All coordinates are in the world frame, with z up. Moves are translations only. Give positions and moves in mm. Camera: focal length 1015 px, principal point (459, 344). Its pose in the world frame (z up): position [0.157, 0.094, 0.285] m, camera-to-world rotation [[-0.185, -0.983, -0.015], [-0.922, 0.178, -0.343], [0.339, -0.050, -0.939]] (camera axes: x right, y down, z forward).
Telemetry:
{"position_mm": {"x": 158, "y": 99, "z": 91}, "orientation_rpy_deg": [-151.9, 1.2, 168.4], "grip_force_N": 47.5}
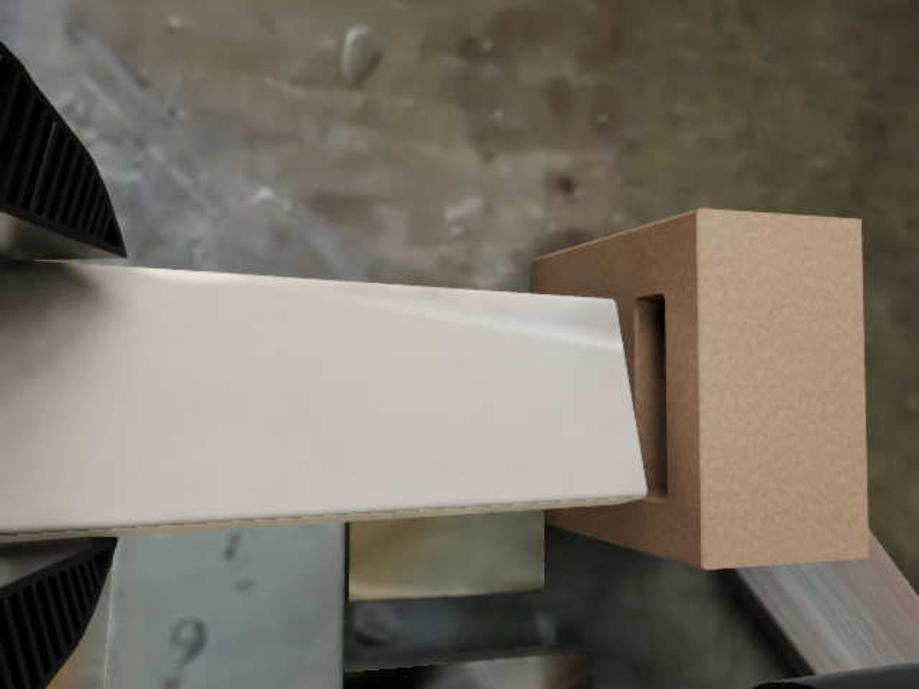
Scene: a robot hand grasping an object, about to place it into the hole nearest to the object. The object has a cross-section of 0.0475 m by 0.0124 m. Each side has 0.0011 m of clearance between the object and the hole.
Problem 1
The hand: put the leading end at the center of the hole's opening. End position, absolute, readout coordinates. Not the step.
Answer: {"x": 157, "y": 89, "z": 89}
